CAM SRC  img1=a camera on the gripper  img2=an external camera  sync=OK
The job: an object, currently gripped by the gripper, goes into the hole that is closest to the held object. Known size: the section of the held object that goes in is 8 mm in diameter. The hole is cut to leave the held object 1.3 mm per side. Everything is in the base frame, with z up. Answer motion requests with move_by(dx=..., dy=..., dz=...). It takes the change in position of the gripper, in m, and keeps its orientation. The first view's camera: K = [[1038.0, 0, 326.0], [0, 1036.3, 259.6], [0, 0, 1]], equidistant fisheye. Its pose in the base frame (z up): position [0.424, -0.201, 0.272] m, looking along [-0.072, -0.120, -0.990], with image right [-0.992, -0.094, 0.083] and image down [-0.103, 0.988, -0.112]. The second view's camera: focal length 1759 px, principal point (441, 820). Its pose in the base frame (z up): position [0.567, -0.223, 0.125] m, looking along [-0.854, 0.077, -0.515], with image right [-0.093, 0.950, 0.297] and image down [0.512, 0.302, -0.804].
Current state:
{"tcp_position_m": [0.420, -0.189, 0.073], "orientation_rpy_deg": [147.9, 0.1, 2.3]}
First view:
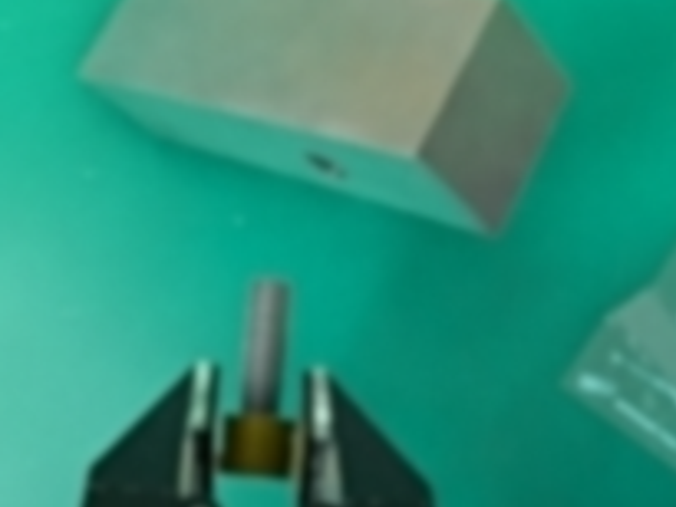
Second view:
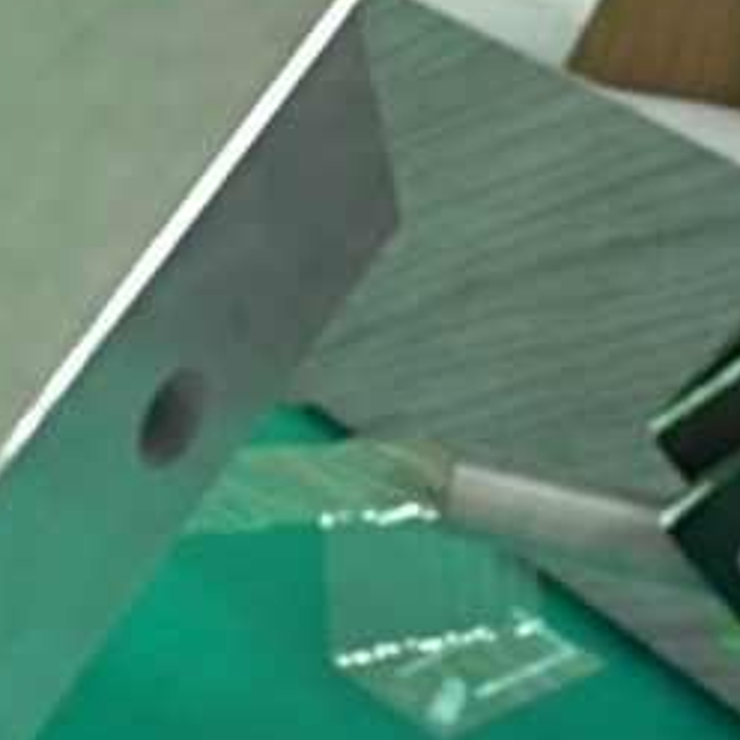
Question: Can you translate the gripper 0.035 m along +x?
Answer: move_by(dx=0.035, dy=0.000, dz=0.000)
